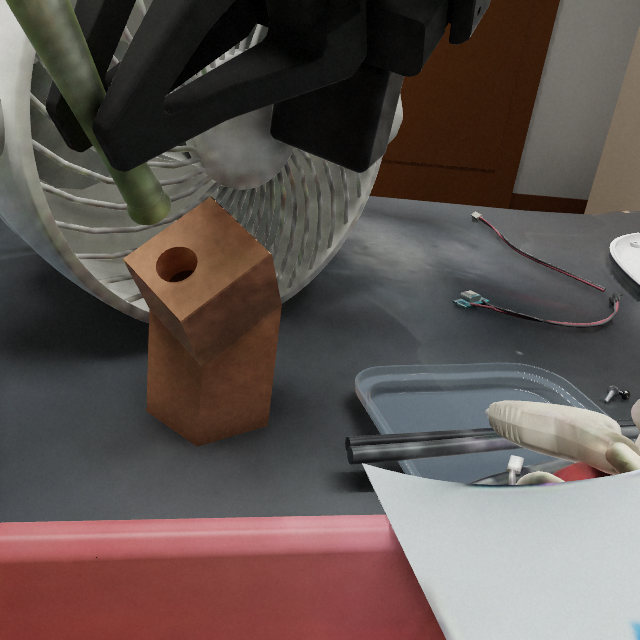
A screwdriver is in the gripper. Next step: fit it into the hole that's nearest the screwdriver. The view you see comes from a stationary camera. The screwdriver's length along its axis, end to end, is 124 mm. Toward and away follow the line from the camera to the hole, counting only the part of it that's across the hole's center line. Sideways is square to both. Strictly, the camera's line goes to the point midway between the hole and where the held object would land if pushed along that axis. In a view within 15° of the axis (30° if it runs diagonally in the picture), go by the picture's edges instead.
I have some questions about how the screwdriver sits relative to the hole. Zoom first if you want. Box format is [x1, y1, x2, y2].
[80, 130, 270, 320]
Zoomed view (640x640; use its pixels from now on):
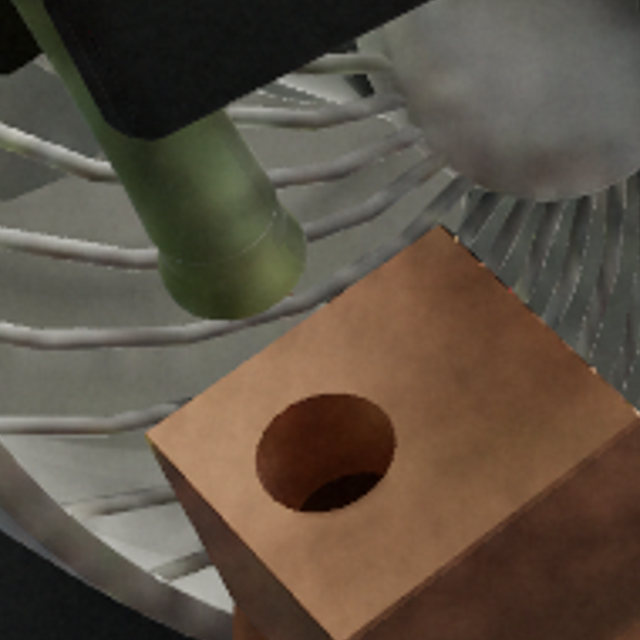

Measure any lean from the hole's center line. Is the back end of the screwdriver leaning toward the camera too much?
Yes

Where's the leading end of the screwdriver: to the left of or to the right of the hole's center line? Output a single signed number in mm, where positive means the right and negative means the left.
0

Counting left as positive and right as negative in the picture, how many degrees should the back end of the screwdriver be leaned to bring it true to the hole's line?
-2.9°

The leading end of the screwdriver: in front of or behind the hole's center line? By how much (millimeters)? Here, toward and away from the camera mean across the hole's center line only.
3 mm behind

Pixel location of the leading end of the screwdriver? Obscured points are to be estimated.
(243, 270)

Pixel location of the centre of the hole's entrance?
(326, 452)

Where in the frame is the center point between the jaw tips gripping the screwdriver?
(12, 43)

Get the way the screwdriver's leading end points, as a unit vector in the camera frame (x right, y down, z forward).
[0.07, 0.40, 0.91]

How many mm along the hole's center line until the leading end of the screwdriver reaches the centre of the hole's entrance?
22 mm

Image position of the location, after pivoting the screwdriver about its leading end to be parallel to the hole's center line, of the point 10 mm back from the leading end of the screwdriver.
(208, 188)

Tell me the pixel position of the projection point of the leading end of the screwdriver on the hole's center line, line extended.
(262, 300)

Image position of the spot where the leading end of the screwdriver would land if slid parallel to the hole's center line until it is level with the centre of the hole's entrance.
(309, 424)
